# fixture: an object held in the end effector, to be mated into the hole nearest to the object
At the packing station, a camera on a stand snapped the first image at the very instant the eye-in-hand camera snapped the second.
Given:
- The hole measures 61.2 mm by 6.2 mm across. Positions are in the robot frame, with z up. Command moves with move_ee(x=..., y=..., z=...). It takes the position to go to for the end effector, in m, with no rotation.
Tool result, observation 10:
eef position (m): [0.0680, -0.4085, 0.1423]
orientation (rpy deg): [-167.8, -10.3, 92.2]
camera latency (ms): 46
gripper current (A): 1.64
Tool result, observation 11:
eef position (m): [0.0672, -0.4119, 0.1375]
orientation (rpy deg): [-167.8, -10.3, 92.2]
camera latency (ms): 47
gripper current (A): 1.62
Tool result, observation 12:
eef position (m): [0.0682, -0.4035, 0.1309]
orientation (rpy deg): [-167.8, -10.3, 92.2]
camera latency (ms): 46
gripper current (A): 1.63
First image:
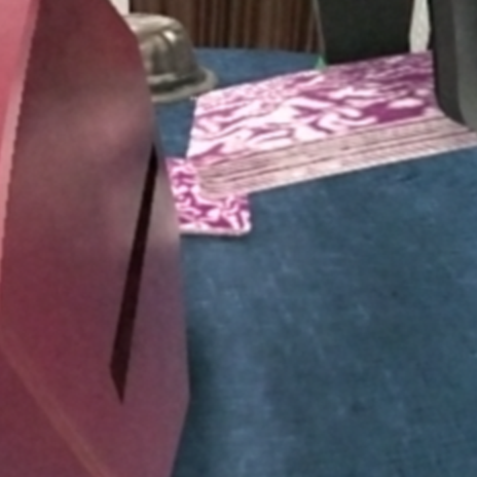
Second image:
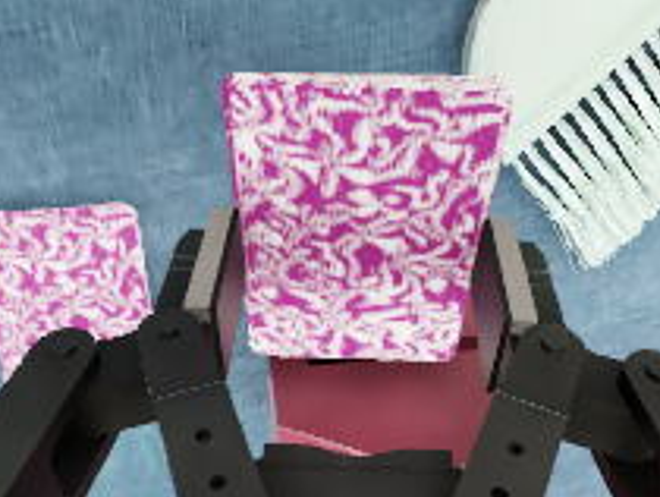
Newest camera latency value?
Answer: 46 ms

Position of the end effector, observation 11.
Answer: [0.0672, -0.4119, 0.1375]
